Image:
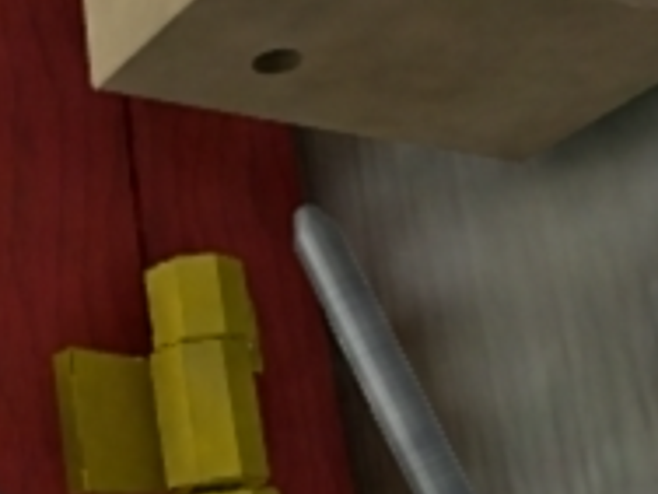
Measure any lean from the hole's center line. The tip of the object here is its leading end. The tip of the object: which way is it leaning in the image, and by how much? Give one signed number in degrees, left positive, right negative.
14°

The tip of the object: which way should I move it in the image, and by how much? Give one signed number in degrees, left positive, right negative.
-14°

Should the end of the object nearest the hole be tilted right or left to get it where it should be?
right

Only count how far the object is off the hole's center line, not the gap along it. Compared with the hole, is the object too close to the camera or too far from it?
Too far

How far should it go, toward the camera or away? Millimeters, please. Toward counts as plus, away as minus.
+4 mm
